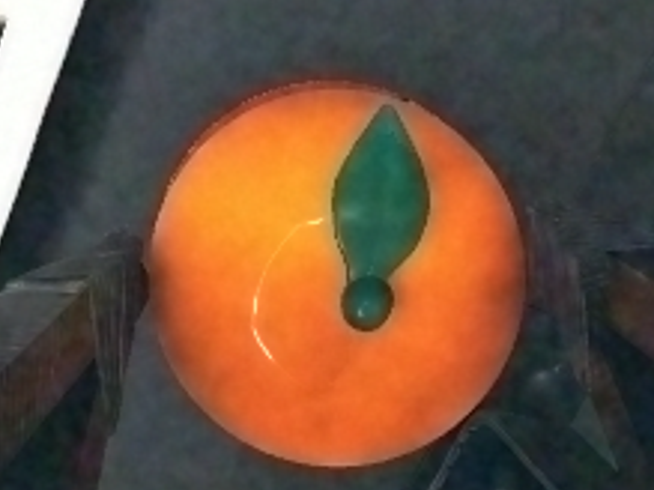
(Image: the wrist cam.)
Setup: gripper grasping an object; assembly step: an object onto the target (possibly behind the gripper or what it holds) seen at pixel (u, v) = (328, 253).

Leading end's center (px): [336, 277]
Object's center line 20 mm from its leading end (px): [351, 300]
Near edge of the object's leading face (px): [280, 97]
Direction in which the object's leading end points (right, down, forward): [-0.10, -0.10, 0.99]
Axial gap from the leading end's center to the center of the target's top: 14.4 mm
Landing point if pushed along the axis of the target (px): [328, 251]
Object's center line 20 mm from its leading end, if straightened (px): [350, 321]
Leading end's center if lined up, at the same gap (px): [336, 279]
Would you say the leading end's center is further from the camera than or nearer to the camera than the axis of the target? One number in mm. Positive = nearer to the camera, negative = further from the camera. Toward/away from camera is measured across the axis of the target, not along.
0.4
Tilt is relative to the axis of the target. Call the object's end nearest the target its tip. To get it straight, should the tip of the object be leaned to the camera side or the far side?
Lean it 8.4° to the camera side.
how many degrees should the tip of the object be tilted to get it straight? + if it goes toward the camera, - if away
+8.4°
